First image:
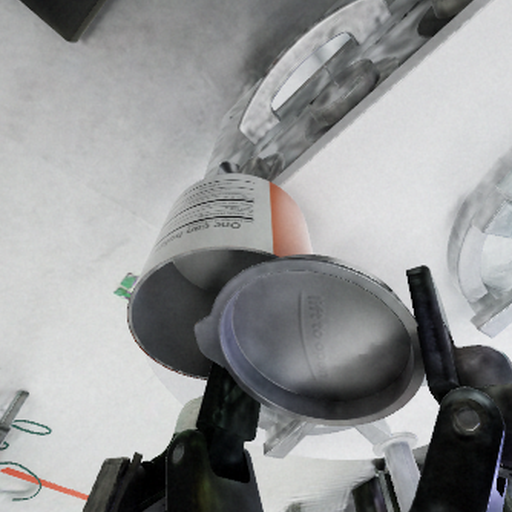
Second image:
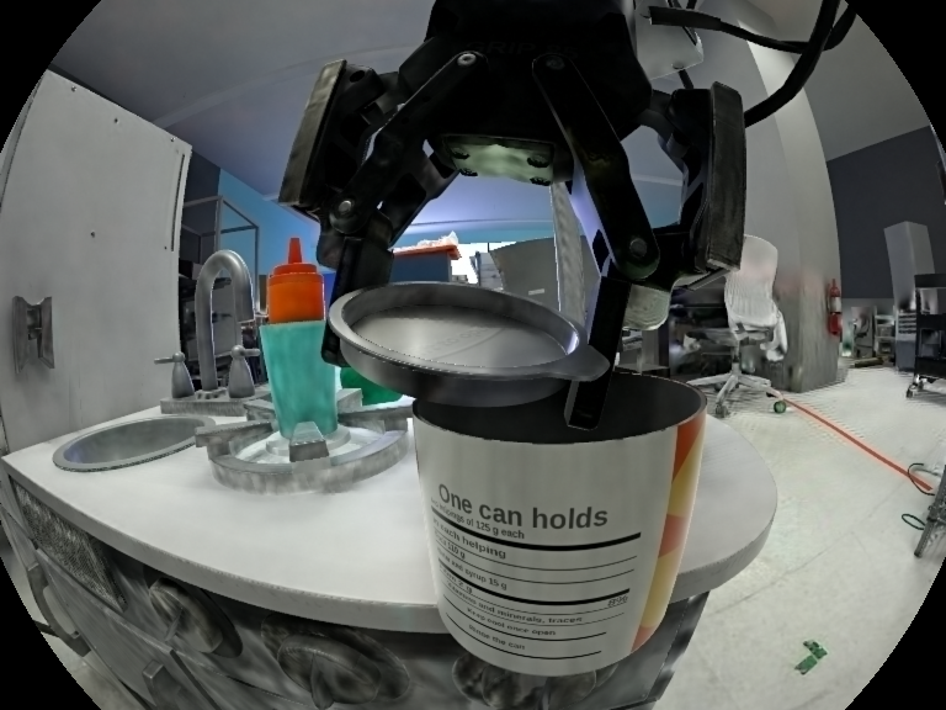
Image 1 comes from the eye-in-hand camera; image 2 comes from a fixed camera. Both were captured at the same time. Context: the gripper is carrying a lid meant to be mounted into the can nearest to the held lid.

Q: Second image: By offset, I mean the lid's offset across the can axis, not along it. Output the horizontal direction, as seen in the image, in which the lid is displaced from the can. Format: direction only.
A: left
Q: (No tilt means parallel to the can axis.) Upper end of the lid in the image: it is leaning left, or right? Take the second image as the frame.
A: right
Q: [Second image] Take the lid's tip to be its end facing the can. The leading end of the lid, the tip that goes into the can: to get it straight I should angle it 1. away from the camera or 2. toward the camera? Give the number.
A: 2
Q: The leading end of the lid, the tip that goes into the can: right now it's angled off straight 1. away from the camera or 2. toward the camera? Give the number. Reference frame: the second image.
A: 1
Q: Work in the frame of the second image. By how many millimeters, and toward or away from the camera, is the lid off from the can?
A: 15.0 mm away from the camera.
